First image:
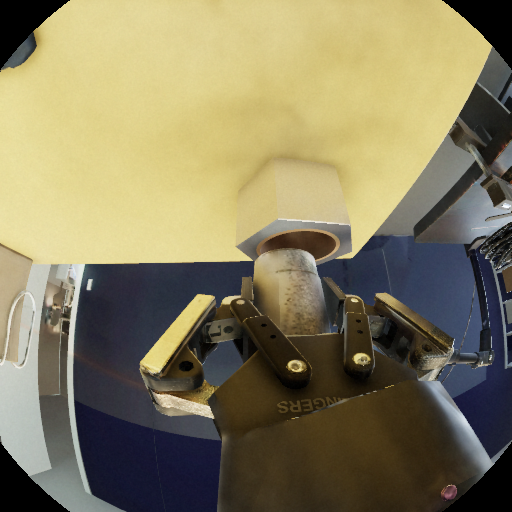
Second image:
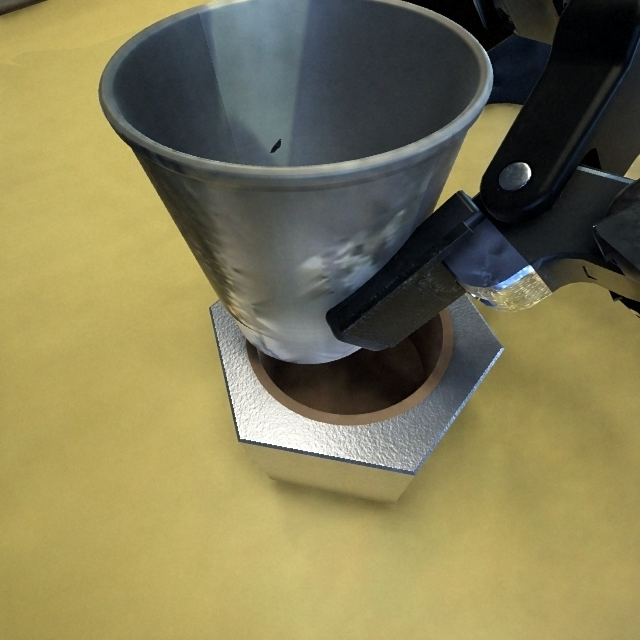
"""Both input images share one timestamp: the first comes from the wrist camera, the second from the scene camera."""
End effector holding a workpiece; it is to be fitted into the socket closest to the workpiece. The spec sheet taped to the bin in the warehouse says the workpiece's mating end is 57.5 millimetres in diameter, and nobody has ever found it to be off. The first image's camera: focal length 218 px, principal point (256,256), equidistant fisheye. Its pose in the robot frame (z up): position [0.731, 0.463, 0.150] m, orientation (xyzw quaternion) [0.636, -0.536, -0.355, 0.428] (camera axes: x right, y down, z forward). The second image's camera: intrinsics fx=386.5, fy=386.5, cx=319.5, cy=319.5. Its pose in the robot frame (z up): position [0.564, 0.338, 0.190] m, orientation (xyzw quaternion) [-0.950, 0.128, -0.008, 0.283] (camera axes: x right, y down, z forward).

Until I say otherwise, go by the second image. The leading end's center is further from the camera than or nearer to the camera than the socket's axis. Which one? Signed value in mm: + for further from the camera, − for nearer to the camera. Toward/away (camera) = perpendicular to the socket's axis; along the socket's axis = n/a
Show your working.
The second image: leading end at (311,300), socket at (347,326)
The first image: leading end at (284,261), socket at (298,249)
Let g be the gap along the axis, d the offset away from the second image's camera, and s the offset to the right in the second image
s ≈ -11.6 mm
In the second image it looks 8.1 mm out along the axis: 0.53 g + 0.85 d + 0.07 s = 8.1
In the first image it looks 8.1 mm out along the axis: 0.92 g - 0.23 d - 0.33 s = 8.1
Solving: g = 6.3 mm, d = 6.6 mm
Answer: 6.6
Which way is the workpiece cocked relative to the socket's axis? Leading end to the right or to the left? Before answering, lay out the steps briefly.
Leading end at (311,300)
50 mm back along its center line: (303,164)
If it were straight, that would be at (293,167)
The difference has a component of 10.1 px to the right
At about 4.57 px/mm, that's 10.1 / 4.57 = 2.2 mm
Its tail end leans asin(2.2 / 50) = 3° that way, so its leading end points to the left
Answer: Left
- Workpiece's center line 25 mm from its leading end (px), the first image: (286,291)
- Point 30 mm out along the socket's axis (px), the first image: (301,286)
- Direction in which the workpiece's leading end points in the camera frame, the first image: [-0.01, -0.91, 0.42]
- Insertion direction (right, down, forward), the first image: [-0.01, -0.92, 0.38]
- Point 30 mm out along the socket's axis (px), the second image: (348,266)
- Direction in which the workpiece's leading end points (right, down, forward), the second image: [0.01, 0.56, 0.83]
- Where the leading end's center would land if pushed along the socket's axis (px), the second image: (312,311)
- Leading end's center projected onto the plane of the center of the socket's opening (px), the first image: (284,253)
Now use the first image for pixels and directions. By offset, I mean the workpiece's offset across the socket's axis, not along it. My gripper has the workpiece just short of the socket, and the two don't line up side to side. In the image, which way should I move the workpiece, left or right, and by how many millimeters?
Right, 11.8 mm
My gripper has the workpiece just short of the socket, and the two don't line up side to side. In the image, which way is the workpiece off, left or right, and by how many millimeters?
Left, 11.8 mm
